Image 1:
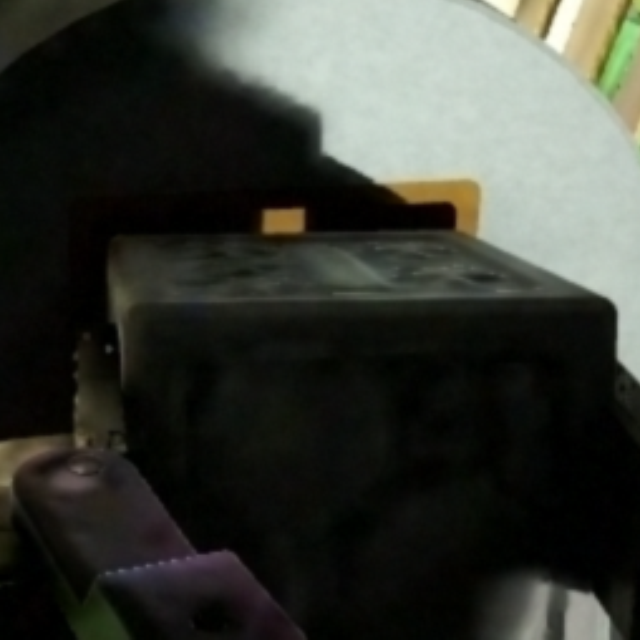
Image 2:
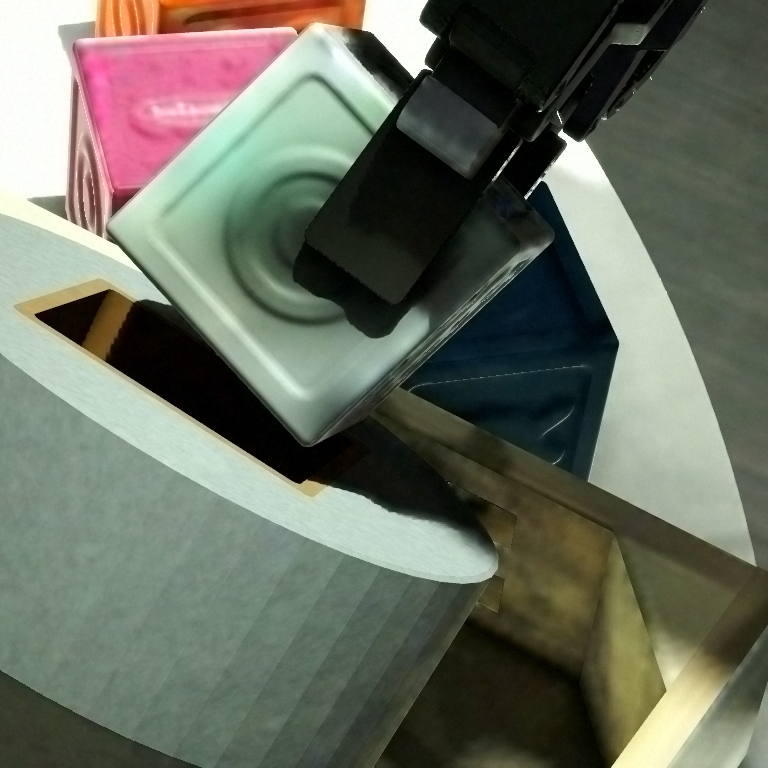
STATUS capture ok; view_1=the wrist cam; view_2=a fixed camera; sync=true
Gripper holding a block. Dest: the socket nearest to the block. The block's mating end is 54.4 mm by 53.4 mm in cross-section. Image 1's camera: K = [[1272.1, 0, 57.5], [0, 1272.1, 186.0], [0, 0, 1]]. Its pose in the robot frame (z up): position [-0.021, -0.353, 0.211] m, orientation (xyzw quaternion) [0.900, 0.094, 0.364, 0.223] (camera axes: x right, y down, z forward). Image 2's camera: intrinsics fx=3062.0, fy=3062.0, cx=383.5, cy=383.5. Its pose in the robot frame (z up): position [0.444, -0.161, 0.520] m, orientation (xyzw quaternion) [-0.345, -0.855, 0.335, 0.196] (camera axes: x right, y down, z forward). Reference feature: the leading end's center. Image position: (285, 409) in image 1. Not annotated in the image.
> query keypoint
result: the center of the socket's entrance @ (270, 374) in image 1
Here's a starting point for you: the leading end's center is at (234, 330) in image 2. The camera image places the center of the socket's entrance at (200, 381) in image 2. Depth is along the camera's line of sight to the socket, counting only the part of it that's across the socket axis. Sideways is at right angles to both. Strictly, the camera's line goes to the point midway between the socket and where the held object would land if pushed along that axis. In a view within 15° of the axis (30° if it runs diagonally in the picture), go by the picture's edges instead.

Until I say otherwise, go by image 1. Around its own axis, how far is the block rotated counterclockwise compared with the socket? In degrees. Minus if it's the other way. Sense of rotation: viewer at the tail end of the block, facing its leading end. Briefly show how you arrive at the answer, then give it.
Across its leading end, its midline runs from (108, 412) to (463, 407)
Matched to the socket, that would run from (109, 416) to (463, 402)
So it's rolled about 1° clockwise
Answer: -1
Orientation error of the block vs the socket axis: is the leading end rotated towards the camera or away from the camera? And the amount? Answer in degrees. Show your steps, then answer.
If it were straight, the block would be seen about 33° from end-on
It's seen about 19° from end-on
Its tail end leans 33 - 19 = 14° towards the camera, so its leading end points away from the camera
Answer: away, 14 degrees
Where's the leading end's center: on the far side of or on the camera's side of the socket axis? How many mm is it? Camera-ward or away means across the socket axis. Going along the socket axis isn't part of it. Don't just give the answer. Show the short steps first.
Image 1: leading end at (285, 409), socket at (270, 374)
Image 2: leading end at (234, 330), socket at (200, 381)
Let g be the gap along the axis, d the offset away from image 1's camera, and s the offset to the right in image 1
s ≈ 0.4 mm
In image 1 it looks 5.7 mm out along the axis: 0.52 g + 0.85 d = 5.7
In image 2 it looks 11.5 mm out along the axis: 0.98 g - 0.04 d - 0.21 s = 11.5
Solving: g = 11.8 mm, d = -0.5 mm
Answer: camera's side, 0.5 mm
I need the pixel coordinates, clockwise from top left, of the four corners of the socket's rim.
(89, 218), (457, 201), (433, 515), (100, 531)
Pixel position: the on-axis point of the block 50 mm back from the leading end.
(362, 537)
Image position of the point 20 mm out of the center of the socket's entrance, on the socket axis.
(295, 443)
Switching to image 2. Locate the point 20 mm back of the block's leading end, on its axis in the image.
(311, 256)
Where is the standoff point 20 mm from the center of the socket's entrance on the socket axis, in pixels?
(254, 291)
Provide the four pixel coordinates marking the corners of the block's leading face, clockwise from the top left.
(98, 228), (170, 219), (359, 423), (304, 452)
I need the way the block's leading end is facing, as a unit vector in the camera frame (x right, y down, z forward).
[-0.72, 0.67, 0.18]
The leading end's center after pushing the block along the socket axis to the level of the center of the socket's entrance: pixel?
(202, 383)
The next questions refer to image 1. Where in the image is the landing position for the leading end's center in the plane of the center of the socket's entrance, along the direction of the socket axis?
(271, 371)
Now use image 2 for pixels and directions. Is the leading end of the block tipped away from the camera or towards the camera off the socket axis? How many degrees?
away, 1 degree
